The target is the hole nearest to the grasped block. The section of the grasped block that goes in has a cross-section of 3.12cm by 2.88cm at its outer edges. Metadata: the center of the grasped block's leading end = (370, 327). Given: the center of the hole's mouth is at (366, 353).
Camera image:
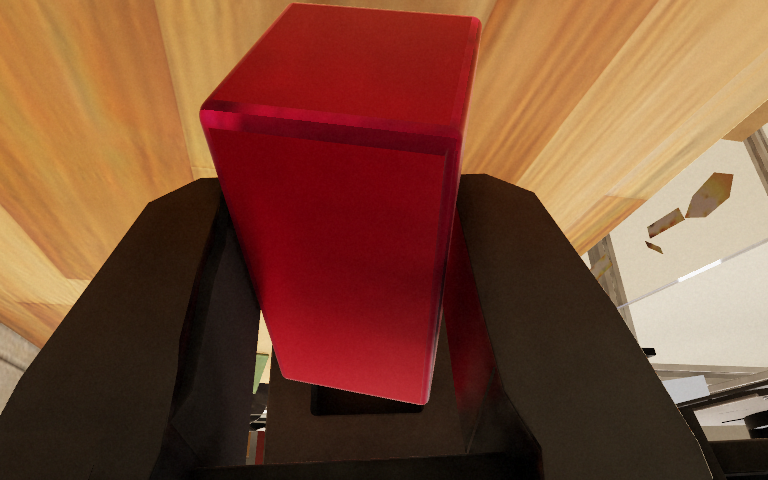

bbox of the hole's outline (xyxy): [310, 296, 424, 415]
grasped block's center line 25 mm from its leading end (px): (366, 248)
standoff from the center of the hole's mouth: 34.1 mm
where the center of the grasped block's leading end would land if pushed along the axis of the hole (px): (375, 366)
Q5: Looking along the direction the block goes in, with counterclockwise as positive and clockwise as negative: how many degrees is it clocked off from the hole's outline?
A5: -13°
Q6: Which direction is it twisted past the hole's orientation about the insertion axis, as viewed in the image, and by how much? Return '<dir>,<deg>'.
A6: clockwise,13
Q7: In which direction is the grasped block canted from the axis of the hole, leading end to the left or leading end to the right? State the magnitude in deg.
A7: 0°
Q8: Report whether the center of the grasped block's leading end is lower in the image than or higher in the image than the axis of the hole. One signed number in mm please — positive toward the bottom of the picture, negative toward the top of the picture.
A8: +3.5
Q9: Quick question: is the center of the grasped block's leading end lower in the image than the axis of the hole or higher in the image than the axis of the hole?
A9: lower
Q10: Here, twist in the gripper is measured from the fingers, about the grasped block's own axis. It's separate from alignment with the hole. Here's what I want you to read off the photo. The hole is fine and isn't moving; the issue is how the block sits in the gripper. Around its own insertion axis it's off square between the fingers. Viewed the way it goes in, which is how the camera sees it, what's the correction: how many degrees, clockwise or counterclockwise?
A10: 15 degrees counterclockwise
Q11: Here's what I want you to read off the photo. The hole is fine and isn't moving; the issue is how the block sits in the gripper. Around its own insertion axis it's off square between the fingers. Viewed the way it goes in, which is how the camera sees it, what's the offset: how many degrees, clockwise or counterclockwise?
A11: 15 degrees clockwise
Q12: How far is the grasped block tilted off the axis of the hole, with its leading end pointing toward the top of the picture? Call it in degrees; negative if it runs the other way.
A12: -15
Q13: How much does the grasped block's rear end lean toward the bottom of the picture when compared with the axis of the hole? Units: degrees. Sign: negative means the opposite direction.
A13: -15
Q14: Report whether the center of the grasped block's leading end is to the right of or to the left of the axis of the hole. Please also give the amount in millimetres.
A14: 2.6 mm right
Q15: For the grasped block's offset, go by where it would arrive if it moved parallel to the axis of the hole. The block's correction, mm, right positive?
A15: -2.6 mm
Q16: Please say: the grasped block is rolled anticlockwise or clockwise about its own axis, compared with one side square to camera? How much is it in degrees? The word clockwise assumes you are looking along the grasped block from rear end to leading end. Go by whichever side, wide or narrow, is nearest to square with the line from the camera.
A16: 15° clockwise
